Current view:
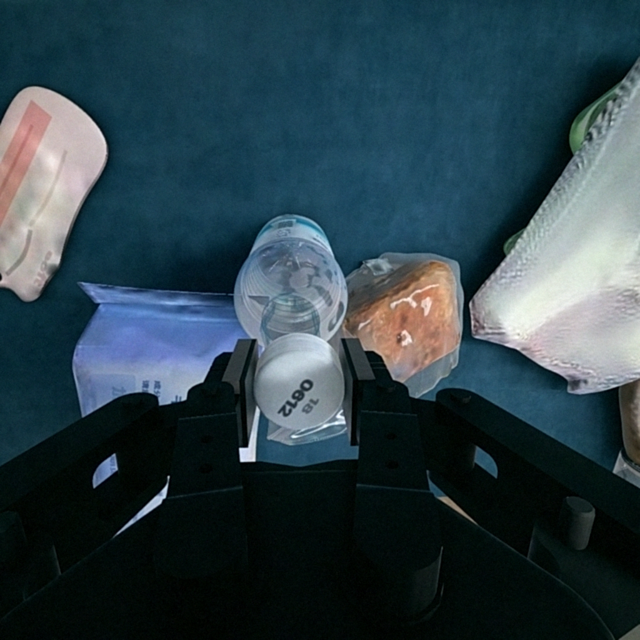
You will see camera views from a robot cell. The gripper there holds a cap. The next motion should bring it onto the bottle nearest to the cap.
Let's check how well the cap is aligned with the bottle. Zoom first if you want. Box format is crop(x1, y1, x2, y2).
crop(210, 290, 360, 440)
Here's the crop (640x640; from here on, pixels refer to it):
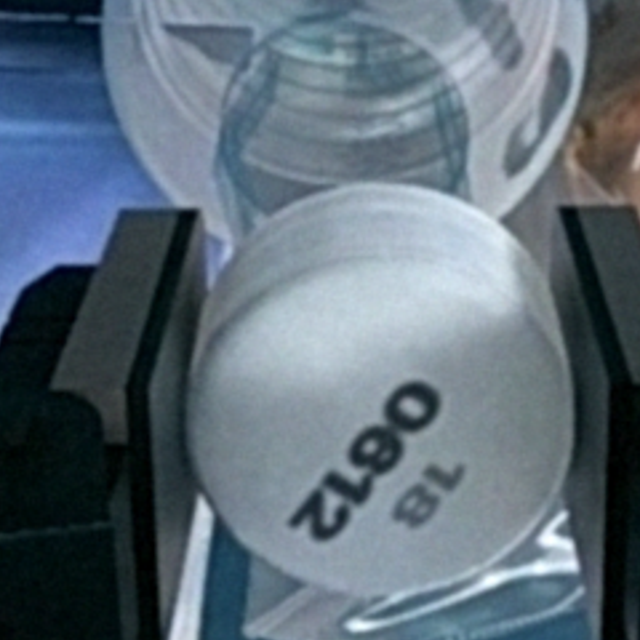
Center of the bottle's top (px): x=343, y=189
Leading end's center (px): x=379, y=342
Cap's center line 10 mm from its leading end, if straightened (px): x=380, y=401
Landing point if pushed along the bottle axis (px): x=376, y=227
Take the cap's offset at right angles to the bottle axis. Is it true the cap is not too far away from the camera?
No
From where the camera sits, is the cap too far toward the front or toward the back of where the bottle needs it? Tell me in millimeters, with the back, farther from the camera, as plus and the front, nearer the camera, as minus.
+4.0 mm
